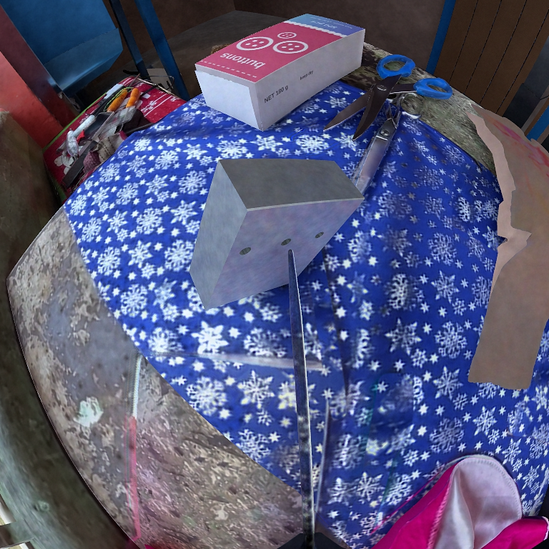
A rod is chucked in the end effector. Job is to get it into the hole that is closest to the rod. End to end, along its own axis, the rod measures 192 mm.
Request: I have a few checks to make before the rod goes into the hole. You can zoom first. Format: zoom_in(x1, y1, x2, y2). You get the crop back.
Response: zoom_in(260, 220, 360, 320)
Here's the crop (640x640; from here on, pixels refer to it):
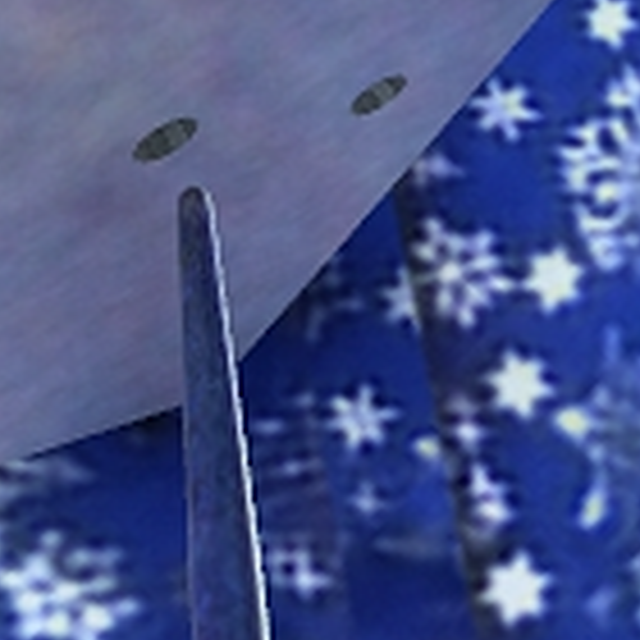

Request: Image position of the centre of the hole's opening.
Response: (165,140)

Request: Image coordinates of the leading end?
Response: (192,184)

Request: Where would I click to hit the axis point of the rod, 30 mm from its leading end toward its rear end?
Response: (228,604)

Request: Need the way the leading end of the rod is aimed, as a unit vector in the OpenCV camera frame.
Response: [-0.05, -0.91, 0.41]

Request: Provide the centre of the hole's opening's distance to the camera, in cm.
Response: 12.1 cm

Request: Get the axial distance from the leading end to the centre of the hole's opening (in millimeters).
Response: 4 mm

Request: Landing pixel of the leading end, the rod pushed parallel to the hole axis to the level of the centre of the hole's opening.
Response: (165,139)

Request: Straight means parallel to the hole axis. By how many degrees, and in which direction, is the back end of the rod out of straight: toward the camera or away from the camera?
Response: 10°, toward the camera

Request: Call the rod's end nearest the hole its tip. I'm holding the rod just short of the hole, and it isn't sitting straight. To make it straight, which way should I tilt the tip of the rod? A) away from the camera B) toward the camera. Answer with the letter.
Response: B

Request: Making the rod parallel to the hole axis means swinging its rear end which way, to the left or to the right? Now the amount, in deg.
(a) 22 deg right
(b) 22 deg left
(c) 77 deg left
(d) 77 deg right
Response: a

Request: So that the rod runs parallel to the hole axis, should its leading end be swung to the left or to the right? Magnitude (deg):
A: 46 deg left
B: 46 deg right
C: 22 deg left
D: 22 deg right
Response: C
